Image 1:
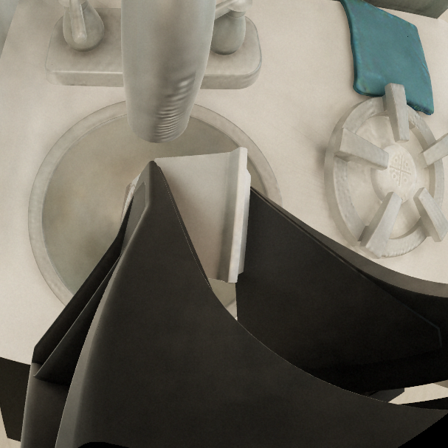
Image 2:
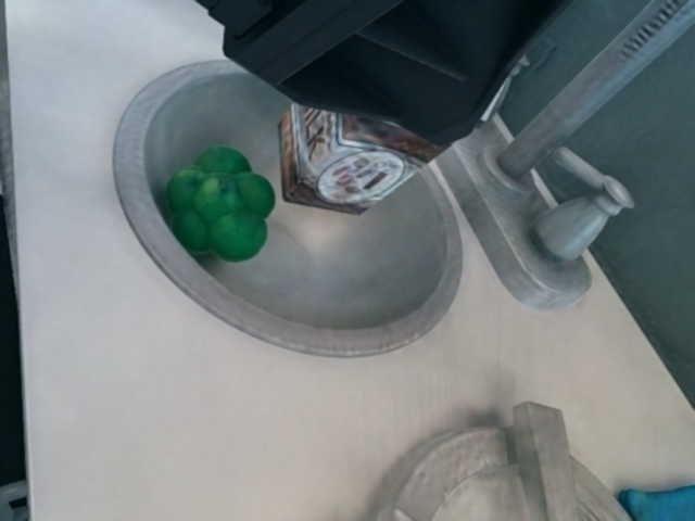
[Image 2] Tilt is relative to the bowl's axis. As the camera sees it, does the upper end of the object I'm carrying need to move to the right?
No
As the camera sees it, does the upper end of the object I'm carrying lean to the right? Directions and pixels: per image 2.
Yes
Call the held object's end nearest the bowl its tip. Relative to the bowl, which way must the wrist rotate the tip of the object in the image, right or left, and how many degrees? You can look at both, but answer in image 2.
Right, 9 degrees
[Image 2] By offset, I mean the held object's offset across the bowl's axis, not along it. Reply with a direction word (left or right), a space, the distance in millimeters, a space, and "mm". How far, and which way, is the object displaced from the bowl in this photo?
left 1.6 mm
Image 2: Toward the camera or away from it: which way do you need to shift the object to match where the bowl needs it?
Toward
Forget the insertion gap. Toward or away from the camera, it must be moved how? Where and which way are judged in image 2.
Toward the camera
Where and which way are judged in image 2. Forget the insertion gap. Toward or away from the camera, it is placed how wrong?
Too far away from the camera
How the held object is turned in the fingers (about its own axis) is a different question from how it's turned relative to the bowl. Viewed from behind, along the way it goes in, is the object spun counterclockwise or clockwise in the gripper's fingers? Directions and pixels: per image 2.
counterclockwise
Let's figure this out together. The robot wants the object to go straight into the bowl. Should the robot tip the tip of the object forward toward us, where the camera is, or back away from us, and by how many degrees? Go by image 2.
Forward toward us, 8 degrees.
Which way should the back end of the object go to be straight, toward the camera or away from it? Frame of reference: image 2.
Away from the camera, by 8°.
